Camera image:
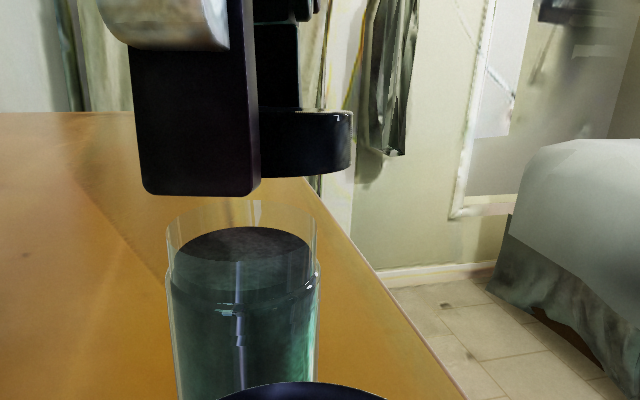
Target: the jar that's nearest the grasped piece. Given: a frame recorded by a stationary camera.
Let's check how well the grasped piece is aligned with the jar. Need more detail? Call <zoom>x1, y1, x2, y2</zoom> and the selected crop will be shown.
<zoom>90, 70, 410, 390</zoom>
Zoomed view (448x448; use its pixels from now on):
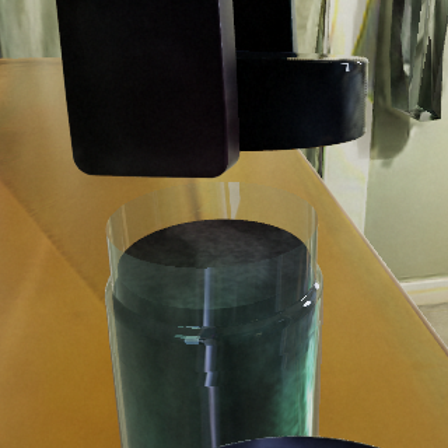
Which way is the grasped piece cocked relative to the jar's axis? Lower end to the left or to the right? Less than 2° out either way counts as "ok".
ok
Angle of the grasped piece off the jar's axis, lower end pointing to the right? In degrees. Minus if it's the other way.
-1
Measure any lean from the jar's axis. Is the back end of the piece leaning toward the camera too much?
No
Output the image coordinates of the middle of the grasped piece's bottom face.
(240, 128)
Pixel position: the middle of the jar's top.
(216, 257)
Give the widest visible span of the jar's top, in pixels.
194 px
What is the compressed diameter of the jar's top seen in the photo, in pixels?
90 px
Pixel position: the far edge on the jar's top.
(217, 218)
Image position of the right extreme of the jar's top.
(310, 253)
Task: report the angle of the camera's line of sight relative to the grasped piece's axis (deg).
81°
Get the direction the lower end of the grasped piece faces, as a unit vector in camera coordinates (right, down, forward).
[-0.03, 0.97, 0.23]
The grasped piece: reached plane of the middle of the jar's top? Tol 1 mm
no
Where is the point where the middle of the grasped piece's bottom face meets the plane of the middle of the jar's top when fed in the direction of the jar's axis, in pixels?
(242, 260)
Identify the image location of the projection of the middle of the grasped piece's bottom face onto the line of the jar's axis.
(211, 126)
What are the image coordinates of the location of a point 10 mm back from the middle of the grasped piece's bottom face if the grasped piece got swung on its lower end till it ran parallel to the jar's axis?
(239, 72)
